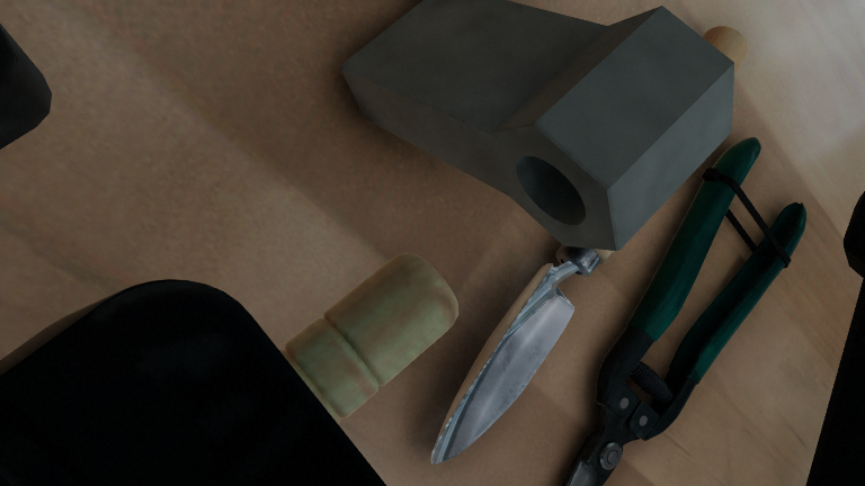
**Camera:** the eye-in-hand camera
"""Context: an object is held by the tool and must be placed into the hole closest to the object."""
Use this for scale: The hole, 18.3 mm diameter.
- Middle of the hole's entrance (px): (549, 191)
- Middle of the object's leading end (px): (437, 279)
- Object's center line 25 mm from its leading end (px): (332, 367)
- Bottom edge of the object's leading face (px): (463, 310)
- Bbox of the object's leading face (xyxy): [410, 247, 464, 311]
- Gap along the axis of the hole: 31.0 mm
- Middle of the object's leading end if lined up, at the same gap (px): (444, 293)
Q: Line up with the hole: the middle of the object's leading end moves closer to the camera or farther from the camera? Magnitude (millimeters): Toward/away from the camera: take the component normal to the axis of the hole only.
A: Farther, 3.3 mm
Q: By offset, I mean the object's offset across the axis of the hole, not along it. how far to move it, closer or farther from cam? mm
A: farther, 3.3 mm
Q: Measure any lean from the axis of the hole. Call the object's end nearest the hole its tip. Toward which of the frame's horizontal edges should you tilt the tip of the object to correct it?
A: Toward the top edge
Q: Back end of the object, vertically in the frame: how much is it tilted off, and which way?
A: 4°, up
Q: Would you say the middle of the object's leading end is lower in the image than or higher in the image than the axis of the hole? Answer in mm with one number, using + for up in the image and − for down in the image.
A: +2.8
